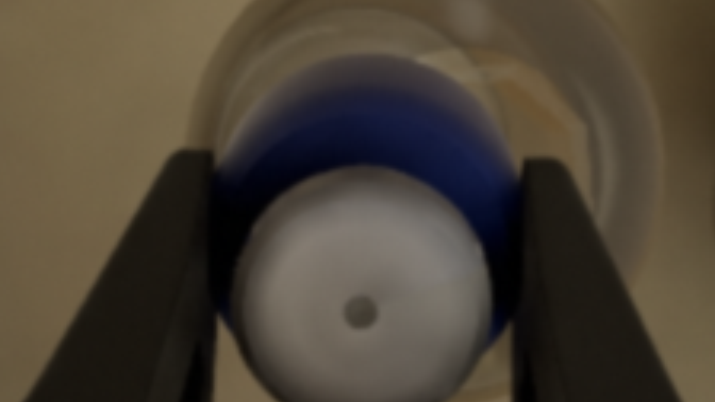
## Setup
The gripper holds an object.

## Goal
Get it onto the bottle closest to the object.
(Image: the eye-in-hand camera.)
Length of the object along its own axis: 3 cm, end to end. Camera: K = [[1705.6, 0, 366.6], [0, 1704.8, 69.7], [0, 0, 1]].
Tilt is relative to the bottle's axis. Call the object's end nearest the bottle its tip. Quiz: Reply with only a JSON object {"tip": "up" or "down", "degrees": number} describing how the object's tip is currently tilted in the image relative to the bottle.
{"tip": "up", "degrees": 12.7}

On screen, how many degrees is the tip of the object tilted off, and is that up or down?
12.7°, up

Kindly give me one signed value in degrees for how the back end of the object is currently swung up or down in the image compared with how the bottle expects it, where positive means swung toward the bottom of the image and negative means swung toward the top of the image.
+12.7°

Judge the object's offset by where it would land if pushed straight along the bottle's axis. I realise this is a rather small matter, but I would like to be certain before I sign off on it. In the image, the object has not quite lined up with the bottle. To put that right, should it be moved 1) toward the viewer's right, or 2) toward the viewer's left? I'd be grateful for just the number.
1

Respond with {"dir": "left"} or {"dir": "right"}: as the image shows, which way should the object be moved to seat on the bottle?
{"dir": "right"}

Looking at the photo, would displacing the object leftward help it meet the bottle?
No

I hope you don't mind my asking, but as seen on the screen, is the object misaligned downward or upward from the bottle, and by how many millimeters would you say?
Downward, 2.2 mm

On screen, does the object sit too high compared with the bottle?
No

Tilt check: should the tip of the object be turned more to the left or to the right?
left

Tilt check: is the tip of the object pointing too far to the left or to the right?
right

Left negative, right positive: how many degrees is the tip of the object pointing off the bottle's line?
4.6°
